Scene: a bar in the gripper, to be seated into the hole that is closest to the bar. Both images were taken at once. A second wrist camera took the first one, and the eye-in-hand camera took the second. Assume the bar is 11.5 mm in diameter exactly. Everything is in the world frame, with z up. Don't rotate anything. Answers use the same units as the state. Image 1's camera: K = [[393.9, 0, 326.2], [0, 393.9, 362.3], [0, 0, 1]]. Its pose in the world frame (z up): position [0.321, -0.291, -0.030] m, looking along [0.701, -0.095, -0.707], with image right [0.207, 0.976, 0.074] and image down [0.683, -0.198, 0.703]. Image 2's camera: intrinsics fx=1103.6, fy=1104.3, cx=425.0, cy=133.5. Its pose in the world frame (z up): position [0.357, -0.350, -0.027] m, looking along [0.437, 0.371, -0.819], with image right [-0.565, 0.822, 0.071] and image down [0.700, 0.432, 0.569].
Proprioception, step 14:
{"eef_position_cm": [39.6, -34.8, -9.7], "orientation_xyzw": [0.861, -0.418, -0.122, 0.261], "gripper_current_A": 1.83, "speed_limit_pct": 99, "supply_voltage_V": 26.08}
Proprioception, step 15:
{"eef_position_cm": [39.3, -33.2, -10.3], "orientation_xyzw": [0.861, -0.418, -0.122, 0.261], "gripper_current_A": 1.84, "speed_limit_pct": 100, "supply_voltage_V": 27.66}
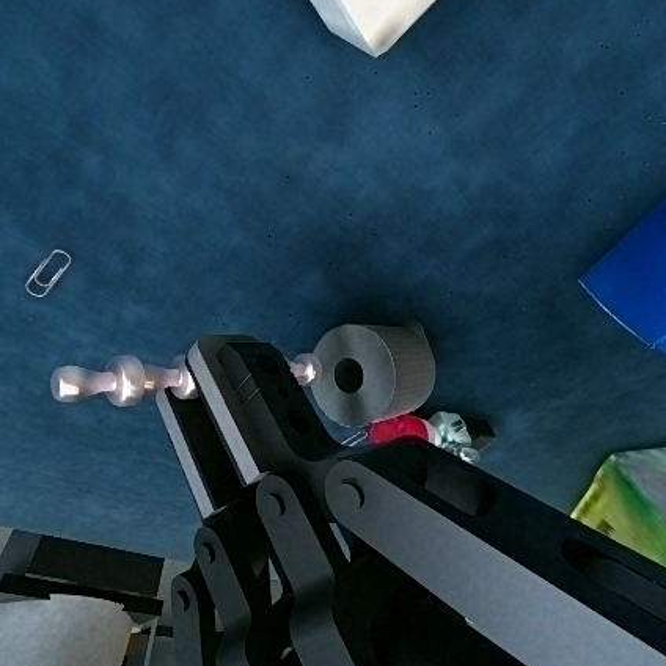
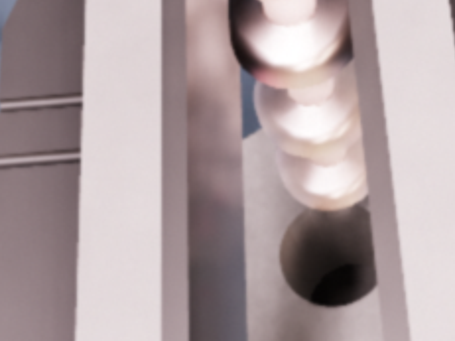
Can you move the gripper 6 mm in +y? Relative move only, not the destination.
[0.0, 0.6, 0.0]

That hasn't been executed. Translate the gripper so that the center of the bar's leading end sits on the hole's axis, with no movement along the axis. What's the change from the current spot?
[0.3, -0.1, 0.3]

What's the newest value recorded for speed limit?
100%
